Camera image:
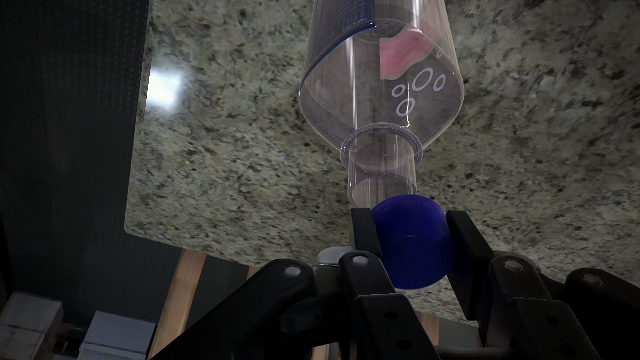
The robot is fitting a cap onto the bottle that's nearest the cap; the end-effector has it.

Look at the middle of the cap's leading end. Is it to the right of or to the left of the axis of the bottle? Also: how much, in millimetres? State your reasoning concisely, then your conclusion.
Leading end at [404, 225], bottle at [381, 195]
Gap along the axis ≈ 6.4 mm
Pushed straight on, it lands at [404, 212]
Its miss has a component of 21.3 px to the right
Scale that way ≈ 2.72 px/mm
Offset = 21.3 / 2.72 = 7.8 mm
Final answer: right, 7.8 mm
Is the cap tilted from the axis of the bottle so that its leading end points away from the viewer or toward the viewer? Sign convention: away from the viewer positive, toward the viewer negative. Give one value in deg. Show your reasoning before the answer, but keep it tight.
Leading end at [404, 225]
10 mm back along its center line: [408, 244]
If it were straight, that would be at [406, 248]
The difference has a component of 3.3 px toward the viewer
At about 1.58 px/mm, that's 3.3 / 1.58 = 2.1 mm
Its back end leans asin(2.1 / 10) = 12° that way, so its leading end points away from the viewer
Final answer: +12
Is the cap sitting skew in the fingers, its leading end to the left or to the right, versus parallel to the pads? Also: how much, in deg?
0 degrees
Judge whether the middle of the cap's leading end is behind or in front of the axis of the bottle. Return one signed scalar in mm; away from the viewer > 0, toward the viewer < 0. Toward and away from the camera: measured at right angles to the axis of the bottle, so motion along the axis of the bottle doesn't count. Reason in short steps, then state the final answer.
Leading end at [404, 225], bottle at [381, 195]
Gap along the axis ≈ 6.4 mm
Pushed straight on, it lands at [404, 212]
Its miss has a component of 17.2 px away from the viewer
Scale that way ≈ 1.68 px/mm
Offset = 17.2 / 1.68 = 10.2 mm
Final answer: +10.2
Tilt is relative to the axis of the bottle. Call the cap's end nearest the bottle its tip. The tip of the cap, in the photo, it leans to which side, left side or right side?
left
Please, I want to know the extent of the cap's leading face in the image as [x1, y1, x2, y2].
[364, 193, 445, 254]
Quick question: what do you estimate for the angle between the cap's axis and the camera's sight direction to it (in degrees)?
42 degrees
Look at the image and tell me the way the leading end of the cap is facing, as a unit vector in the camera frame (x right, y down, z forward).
[0.02, -0.59, 0.81]
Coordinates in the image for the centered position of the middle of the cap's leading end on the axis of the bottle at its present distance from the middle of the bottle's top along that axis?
[382, 209]
